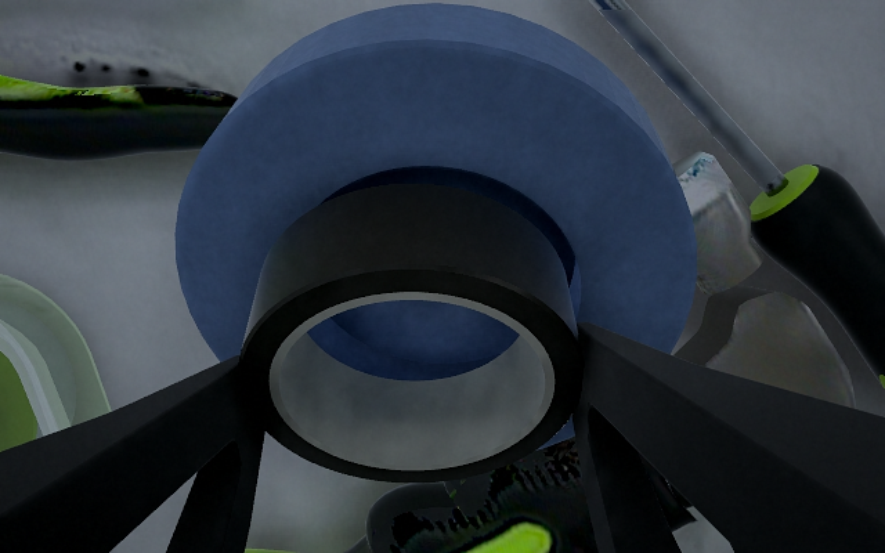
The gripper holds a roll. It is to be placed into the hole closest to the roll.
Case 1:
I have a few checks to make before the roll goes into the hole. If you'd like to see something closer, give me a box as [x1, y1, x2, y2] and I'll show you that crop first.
[190, 0, 710, 520]
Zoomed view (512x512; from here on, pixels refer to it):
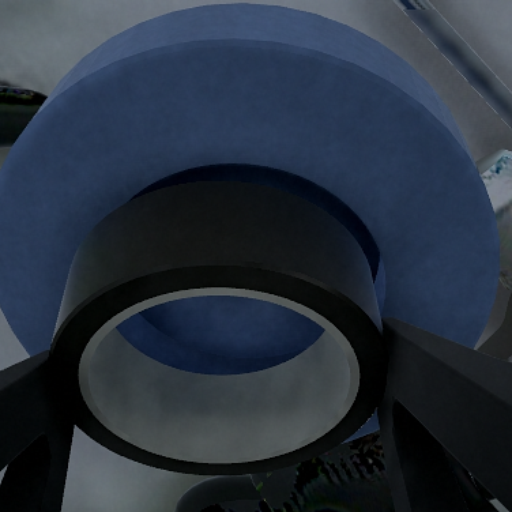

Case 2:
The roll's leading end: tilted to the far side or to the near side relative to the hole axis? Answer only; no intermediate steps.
near side

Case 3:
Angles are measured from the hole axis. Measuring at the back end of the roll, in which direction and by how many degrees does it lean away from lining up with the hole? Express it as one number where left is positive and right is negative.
-4.8°

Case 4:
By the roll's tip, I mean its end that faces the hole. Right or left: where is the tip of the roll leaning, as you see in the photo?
left

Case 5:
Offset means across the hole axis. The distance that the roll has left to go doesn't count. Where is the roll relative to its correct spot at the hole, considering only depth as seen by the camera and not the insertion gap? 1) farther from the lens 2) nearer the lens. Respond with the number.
2

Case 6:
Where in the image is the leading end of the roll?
(221, 302)

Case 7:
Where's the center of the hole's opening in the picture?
(239, 293)

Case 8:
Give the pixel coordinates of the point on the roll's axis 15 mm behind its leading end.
(220, 371)

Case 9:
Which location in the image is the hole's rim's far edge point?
(225, 394)

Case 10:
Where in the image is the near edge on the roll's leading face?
(237, 179)

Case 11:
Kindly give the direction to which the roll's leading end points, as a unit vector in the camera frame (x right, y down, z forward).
[-0.02, -0.68, 0.73]

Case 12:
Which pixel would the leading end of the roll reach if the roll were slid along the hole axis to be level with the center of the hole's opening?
(224, 280)

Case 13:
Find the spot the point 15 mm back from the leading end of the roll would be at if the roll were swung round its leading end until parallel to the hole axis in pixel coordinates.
(212, 363)
